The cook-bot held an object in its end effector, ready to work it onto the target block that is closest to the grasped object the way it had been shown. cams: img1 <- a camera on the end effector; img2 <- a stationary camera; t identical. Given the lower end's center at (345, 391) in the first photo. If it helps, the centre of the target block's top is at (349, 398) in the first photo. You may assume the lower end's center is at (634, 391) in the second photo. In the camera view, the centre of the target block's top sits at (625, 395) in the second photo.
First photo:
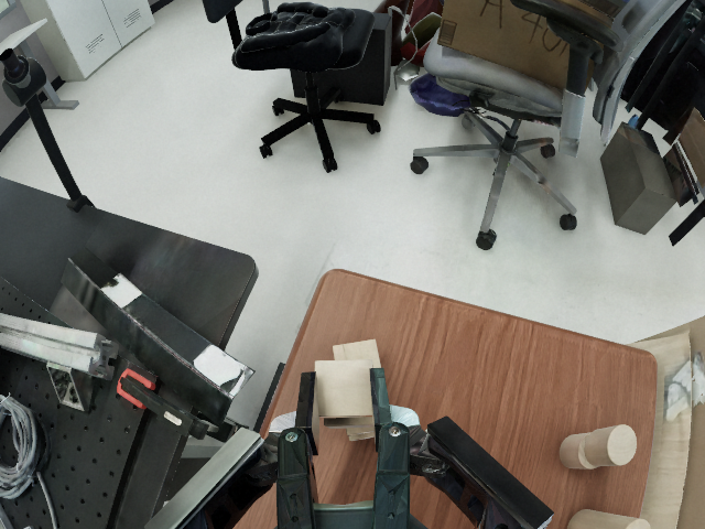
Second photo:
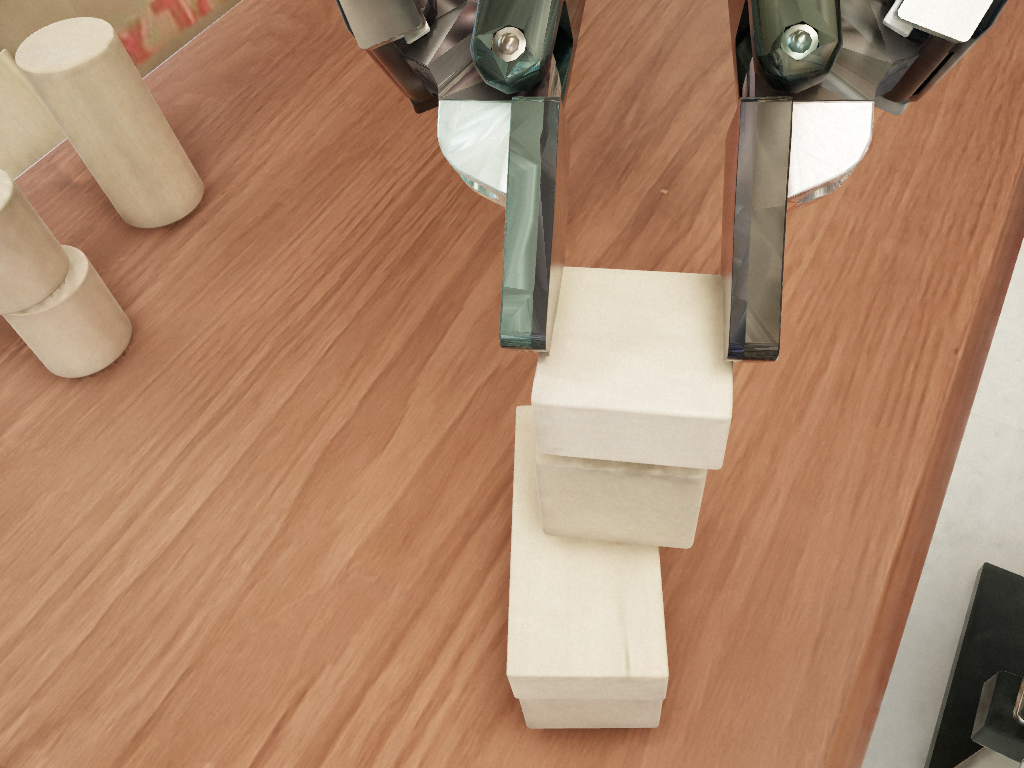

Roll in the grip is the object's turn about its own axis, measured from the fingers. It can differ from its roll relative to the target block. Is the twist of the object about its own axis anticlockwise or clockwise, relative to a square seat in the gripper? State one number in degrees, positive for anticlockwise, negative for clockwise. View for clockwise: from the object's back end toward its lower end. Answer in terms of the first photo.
-1.7
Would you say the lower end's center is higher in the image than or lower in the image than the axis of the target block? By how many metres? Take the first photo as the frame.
higher, 0.0033 m
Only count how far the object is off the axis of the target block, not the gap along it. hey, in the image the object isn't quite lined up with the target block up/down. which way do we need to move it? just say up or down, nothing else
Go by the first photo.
down
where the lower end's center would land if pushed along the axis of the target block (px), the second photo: (633, 411)
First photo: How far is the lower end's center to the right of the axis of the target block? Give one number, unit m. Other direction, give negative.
-0.0019
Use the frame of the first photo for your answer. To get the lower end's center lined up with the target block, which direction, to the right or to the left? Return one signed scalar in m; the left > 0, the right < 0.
-0.0019
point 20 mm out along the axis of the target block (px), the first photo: (348, 393)
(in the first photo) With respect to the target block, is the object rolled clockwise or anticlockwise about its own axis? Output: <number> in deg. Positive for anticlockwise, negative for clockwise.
-0.7
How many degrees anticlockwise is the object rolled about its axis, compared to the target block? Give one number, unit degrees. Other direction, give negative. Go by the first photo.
-0.7
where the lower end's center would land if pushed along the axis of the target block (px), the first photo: (346, 392)
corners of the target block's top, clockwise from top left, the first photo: (322, 372), (374, 370), (377, 424), (323, 426)
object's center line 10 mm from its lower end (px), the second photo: (635, 354)
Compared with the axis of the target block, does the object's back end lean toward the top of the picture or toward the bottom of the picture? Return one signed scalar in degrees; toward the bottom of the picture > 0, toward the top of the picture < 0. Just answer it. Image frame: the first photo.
0.9
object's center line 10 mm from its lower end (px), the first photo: (344, 388)
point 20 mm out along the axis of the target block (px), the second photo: (626, 321)
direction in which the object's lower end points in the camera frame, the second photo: [0.09, 0.61, 0.79]
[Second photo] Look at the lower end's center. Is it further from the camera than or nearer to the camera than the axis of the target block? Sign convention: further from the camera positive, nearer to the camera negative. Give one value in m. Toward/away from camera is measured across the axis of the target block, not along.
-0.0035
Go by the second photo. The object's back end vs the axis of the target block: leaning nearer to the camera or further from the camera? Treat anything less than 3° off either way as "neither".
neither
